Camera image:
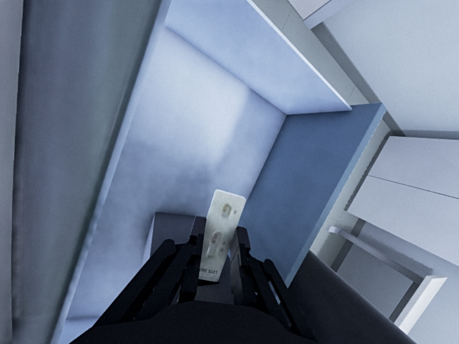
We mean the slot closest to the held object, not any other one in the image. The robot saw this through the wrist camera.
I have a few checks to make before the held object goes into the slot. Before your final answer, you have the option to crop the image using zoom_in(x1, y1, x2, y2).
zoom_in(130, 160, 270, 300)
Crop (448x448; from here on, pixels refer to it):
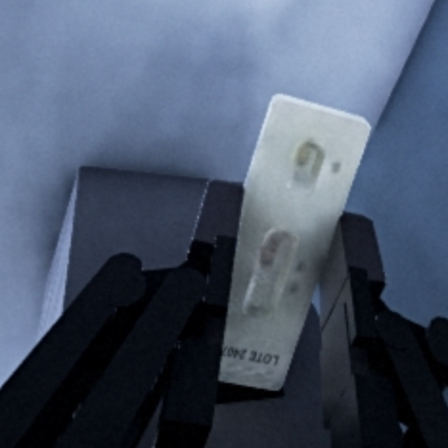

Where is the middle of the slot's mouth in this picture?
[232, 386]

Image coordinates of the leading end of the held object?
[234, 375]

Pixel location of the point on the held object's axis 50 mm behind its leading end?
[298, 183]

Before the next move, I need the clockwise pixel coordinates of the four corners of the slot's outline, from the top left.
[175, 375], [276, 367], [286, 396], [180, 408]

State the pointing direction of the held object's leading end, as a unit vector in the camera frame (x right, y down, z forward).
[-0.31, 0.95, 0.10]

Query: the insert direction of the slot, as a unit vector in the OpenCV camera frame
[-0.33, 0.93, 0.16]

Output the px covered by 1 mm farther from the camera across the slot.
3.7

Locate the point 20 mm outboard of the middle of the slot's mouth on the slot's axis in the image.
[258, 316]

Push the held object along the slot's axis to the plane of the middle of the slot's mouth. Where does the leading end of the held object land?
[230, 385]

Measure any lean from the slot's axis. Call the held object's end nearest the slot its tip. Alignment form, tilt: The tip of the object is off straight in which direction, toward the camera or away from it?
The tip is off straight by 4° toward the camera.

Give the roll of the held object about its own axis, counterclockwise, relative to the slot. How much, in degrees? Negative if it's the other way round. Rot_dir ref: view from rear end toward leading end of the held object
-17

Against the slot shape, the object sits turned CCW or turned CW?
CW

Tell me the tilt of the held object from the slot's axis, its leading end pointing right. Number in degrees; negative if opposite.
2

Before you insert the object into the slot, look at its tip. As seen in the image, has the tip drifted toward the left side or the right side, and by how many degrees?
The right side, 2 degrees
